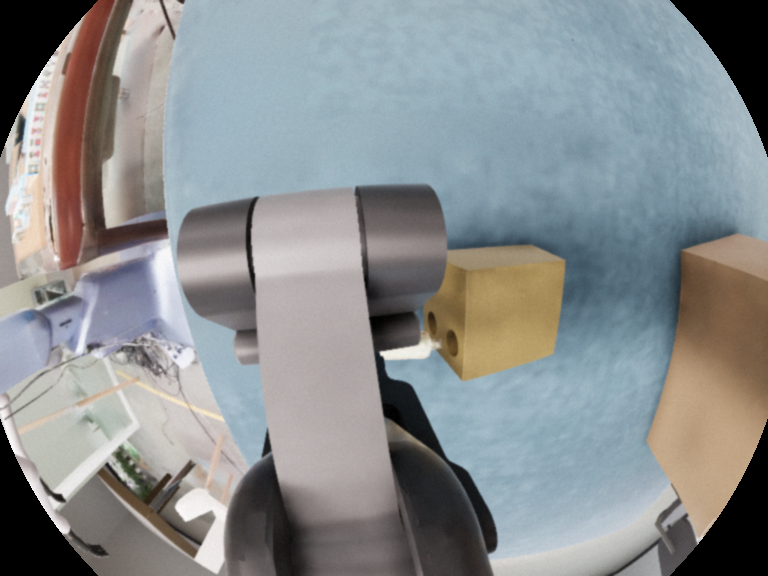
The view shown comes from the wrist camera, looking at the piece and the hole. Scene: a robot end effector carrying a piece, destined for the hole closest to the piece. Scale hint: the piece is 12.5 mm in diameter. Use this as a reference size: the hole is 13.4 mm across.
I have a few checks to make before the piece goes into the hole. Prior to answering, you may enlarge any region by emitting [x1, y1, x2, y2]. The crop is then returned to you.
[390, 300, 490, 400]
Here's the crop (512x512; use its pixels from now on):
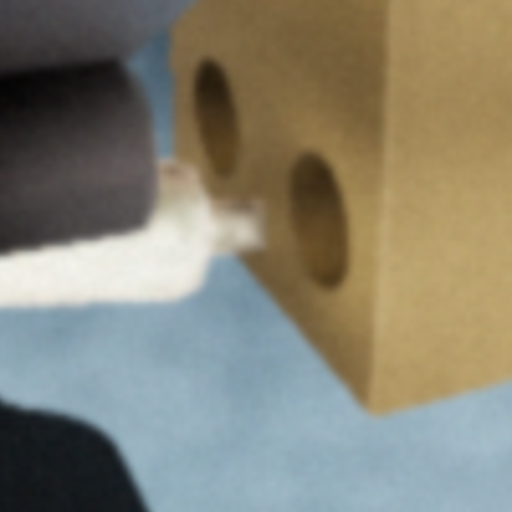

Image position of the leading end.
(261, 225)

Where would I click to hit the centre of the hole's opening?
(318, 221)

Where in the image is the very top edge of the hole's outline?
(305, 150)

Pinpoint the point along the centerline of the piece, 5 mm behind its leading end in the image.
(206, 227)

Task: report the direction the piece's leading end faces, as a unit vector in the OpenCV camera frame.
[1.00, -0.04, -0.07]

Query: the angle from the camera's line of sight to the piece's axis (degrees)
82.6°

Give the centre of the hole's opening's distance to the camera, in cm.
13.5 cm

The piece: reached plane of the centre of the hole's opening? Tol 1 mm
No

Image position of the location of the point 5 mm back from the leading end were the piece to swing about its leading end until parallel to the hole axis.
(210, 235)

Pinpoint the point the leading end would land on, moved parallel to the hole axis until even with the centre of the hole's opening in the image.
(327, 212)

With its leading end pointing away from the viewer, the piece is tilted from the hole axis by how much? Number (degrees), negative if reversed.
-12.9

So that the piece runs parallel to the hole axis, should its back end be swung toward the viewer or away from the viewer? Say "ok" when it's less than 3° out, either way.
Toward

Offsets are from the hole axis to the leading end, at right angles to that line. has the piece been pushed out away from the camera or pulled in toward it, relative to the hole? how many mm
pulled in toward the camera, 2.6 mm

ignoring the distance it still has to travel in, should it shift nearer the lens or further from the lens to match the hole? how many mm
further from the lens, 2.6 mm

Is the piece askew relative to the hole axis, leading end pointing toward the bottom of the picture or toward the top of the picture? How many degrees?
Down, 7.9°

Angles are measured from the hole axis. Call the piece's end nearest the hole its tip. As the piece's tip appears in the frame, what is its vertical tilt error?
Tip tilted down
